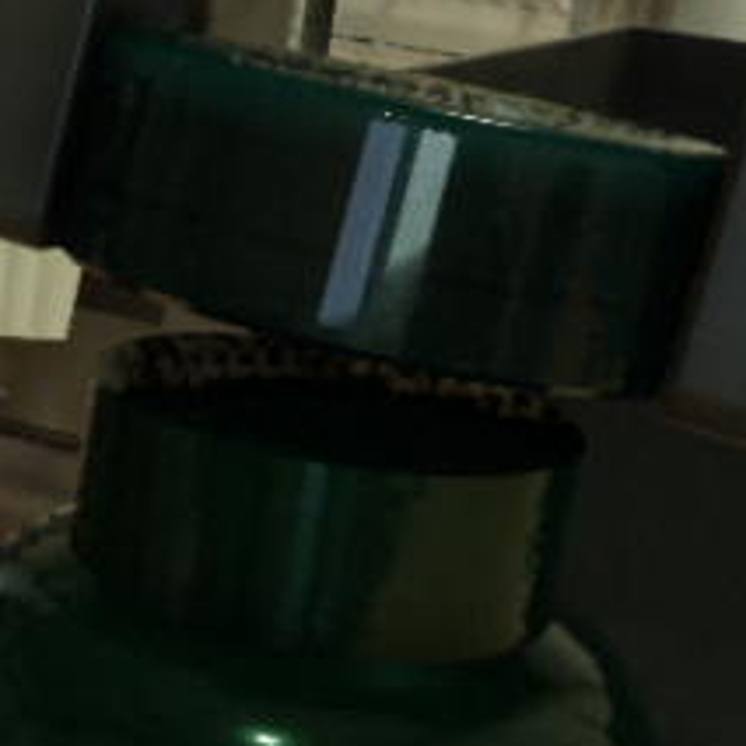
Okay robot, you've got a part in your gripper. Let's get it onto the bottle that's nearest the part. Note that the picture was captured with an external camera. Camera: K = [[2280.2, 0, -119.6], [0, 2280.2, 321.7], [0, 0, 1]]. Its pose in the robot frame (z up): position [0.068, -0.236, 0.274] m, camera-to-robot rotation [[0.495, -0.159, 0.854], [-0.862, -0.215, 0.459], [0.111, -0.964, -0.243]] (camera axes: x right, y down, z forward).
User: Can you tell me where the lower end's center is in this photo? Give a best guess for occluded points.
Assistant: (367, 311)
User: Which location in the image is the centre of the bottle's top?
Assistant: (335, 397)
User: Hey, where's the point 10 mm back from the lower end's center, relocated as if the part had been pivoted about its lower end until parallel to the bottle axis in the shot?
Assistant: (393, 153)
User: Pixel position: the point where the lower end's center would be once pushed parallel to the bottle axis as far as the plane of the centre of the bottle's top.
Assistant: (352, 395)
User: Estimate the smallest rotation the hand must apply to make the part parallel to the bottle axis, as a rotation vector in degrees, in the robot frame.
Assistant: [-2, -5, 0]
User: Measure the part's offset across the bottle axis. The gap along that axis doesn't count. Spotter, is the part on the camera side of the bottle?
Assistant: No
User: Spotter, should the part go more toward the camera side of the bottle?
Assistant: Yes
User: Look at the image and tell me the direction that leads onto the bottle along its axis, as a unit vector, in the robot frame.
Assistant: [0.00, 0.00, -1.00]
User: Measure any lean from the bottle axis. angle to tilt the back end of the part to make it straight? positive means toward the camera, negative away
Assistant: +4°
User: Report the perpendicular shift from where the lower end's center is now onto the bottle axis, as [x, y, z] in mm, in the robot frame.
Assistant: [-1.6, 0.6, 0.0]
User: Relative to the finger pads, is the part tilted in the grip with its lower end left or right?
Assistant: right
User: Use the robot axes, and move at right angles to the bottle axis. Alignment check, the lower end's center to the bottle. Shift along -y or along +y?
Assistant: +y
